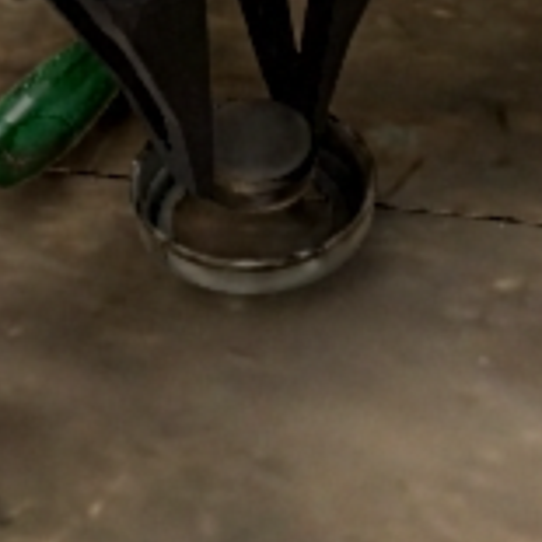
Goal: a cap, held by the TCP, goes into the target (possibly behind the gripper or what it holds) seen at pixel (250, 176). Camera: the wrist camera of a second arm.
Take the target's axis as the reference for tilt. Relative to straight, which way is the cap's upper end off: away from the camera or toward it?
Its upper end is off toward the camera.
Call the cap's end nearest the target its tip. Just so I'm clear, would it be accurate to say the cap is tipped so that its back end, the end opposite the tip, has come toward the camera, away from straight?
Yes
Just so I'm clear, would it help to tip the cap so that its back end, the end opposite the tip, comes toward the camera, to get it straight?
No
